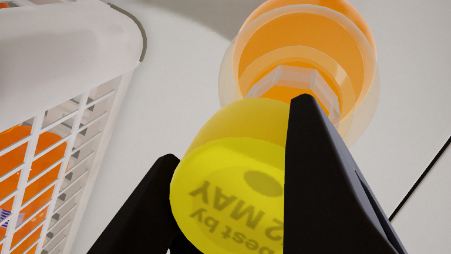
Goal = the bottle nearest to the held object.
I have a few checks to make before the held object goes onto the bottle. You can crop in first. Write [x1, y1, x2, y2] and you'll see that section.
[170, 4, 420, 254]
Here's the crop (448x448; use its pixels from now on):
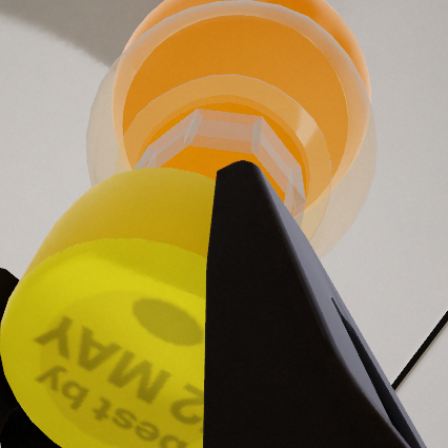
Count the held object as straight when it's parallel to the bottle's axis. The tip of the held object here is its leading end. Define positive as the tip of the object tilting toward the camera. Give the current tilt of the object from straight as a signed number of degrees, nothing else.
5
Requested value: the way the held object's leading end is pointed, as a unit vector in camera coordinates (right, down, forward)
[0.23, -0.41, 0.88]
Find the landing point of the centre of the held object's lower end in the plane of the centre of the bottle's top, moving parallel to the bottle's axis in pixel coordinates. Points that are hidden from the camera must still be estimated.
[172, 252]
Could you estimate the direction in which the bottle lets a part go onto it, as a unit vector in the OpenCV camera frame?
[0.22, -0.34, 0.91]
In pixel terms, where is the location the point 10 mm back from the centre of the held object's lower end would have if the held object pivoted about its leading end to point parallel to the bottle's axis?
[150, 318]
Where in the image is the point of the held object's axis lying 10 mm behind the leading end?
[149, 324]
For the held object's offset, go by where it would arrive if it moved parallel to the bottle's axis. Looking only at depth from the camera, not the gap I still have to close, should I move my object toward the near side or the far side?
Toward the near side.
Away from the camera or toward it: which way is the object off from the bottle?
away
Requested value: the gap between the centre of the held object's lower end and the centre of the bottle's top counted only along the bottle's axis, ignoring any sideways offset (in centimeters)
0.80
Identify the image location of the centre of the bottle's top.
[210, 223]
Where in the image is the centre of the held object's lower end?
[164, 278]
